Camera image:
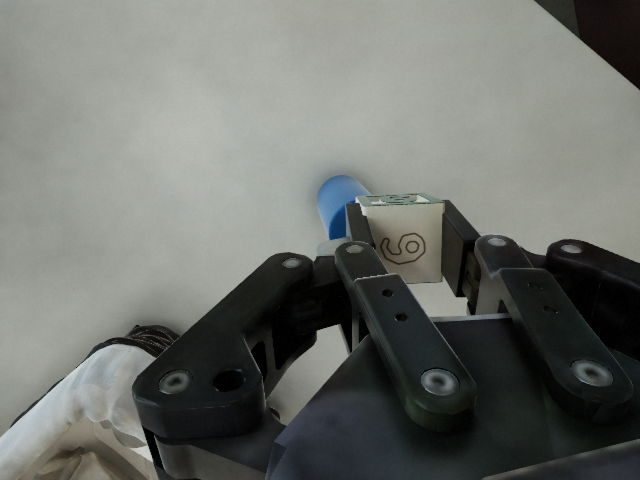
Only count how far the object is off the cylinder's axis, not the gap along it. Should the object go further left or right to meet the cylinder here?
left

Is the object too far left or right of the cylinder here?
right

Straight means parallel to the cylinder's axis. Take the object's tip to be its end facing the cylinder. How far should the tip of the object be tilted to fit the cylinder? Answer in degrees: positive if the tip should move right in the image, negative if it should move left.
-5.2°

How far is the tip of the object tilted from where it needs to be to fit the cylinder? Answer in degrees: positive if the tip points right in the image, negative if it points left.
+5.2°

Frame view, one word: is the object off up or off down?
up

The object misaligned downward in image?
No

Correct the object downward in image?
Yes

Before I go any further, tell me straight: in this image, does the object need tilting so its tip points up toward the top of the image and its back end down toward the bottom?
Yes

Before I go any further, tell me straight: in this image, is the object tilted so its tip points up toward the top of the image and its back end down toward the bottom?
No

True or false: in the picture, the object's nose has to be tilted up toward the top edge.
True
